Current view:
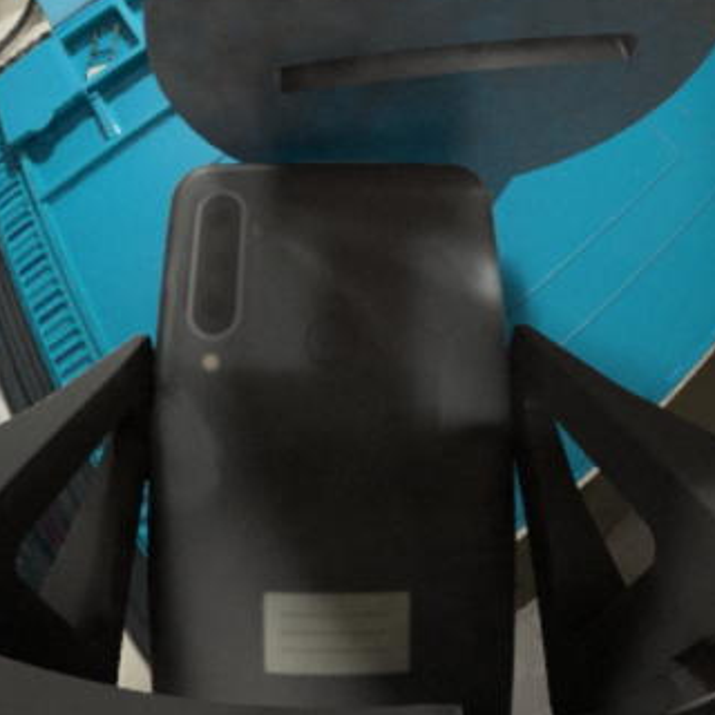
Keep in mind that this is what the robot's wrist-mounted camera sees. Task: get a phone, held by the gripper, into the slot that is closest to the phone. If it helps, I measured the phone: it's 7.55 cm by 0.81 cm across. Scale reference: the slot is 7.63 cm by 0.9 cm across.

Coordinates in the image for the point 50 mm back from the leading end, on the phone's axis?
(331, 379)

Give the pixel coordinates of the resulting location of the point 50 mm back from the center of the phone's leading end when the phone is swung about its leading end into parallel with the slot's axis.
(351, 378)

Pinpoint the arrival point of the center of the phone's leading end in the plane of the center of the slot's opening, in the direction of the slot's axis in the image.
(329, 150)

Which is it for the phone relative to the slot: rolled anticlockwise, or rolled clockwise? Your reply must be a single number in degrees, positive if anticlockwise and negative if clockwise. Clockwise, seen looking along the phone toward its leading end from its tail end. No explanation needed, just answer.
-7

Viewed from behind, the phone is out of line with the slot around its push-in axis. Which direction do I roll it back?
Counterclockwise

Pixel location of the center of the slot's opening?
(467, 57)

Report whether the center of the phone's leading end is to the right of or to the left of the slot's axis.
left

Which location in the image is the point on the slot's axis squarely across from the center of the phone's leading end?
(472, 75)

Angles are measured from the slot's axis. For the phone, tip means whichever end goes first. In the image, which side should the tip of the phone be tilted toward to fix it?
Left

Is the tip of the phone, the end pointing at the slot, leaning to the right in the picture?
Yes

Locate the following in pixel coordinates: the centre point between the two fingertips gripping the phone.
(331, 356)

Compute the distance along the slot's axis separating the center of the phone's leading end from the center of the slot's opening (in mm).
4.5 mm

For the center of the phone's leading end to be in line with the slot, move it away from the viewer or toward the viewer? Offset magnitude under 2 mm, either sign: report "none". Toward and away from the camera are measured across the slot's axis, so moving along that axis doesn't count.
toward

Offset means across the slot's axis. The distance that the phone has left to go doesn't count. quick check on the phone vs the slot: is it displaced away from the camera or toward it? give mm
away from the camera, 27.2 mm

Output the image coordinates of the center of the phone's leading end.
(331, 166)

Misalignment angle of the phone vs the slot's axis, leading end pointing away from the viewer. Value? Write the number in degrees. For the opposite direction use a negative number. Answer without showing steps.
+1

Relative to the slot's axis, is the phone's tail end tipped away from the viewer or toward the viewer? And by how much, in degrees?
toward, 1°

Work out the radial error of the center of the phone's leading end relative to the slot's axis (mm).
42.8 mm
